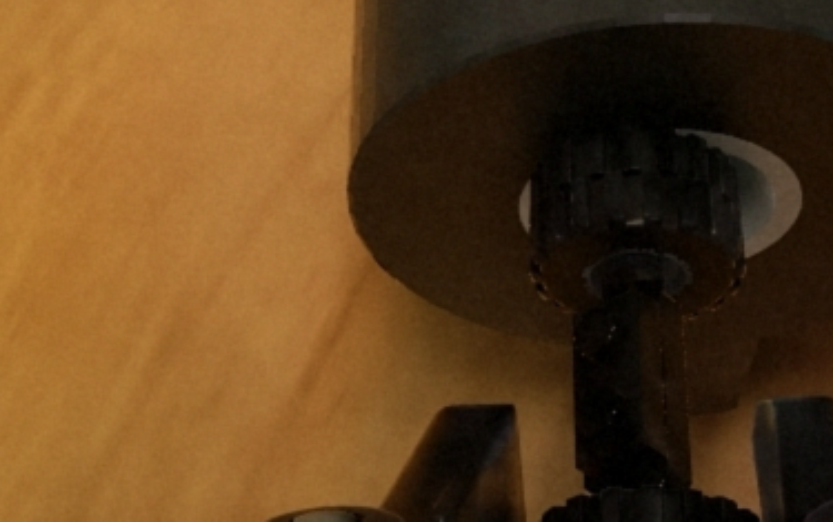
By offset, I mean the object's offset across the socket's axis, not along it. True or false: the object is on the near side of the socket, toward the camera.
True
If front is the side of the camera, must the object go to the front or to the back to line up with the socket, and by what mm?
To the back, 9 mm.
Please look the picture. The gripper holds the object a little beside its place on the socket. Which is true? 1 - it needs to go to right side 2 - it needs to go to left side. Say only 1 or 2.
1
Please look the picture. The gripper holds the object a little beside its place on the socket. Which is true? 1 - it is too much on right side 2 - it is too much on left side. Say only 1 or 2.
2
